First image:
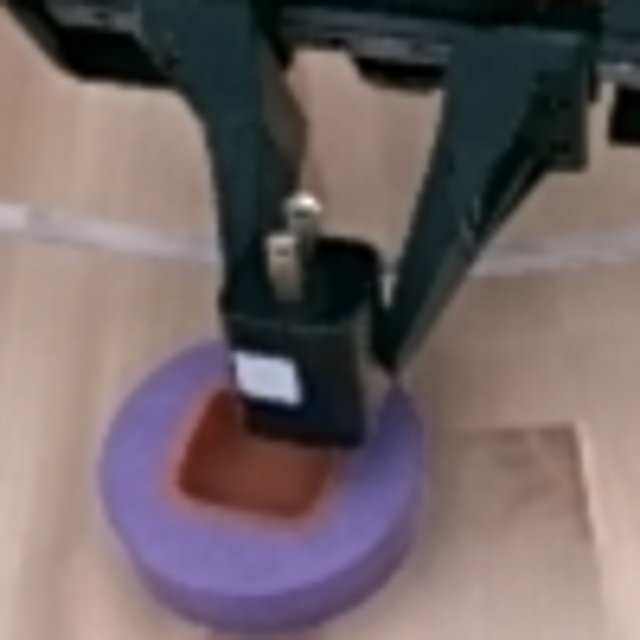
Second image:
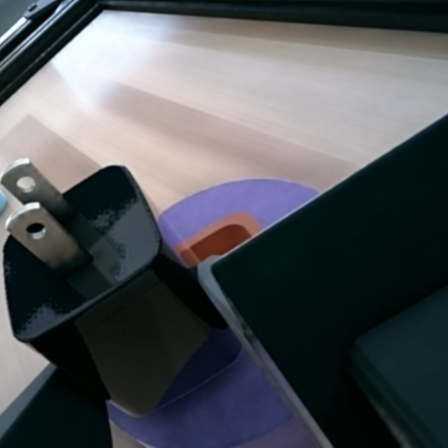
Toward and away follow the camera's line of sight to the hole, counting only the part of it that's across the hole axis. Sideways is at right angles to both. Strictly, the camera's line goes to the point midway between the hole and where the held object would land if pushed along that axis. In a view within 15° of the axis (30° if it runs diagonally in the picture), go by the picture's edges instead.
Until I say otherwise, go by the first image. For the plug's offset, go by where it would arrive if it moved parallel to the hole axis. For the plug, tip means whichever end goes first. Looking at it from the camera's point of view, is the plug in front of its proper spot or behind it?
behind

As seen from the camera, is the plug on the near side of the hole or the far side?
far

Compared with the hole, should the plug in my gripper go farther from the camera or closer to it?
It should go closer to the camera.

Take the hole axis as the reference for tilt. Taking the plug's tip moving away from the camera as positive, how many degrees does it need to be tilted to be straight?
6°

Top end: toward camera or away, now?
away

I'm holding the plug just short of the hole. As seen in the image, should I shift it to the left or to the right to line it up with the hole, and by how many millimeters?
To the left, 15.3 mm
